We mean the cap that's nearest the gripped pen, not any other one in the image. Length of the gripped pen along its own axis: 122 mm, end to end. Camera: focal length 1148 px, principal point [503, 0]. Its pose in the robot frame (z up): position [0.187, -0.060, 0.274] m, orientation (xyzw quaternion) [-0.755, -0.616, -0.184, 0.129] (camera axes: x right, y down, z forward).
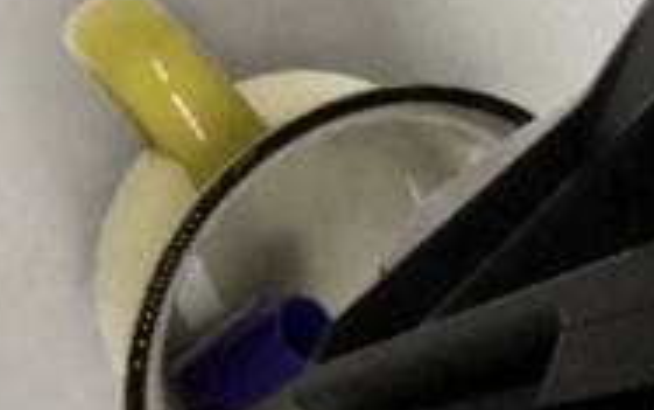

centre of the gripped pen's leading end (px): [382, 278]
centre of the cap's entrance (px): [306, 330]
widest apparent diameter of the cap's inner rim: 64 px
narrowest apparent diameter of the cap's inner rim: 48 px
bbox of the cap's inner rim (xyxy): [280, 300, 332, 360]
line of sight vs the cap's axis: 43°
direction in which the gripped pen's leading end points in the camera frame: [-0.53, 0.48, 0.70]
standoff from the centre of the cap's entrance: 2.28 cm
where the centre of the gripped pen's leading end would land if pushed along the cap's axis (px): [315, 324]

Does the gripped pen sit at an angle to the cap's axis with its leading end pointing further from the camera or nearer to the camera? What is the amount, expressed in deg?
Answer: Hard to tell from this view: probably between 5° nearer and 28° further. I'd look again from closer, or from another side.

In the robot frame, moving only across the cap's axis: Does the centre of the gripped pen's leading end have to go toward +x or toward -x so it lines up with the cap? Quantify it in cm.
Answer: 0.00 cm

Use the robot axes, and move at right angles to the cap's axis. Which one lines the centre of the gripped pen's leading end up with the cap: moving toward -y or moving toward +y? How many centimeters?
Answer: 0.23 cm -y

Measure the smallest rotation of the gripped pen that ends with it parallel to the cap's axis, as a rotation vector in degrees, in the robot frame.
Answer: [-13, -4, -6]

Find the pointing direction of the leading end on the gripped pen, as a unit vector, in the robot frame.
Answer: [0.46, -0.27, -0.85]

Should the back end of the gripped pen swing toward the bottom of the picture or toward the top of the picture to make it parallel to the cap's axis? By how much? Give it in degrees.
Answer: Hard to tell from this view: somewhere between 15° up and 19° down. I'd look again from closer, or from another side.

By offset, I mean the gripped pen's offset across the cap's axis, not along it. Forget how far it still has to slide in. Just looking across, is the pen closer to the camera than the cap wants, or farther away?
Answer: farther away
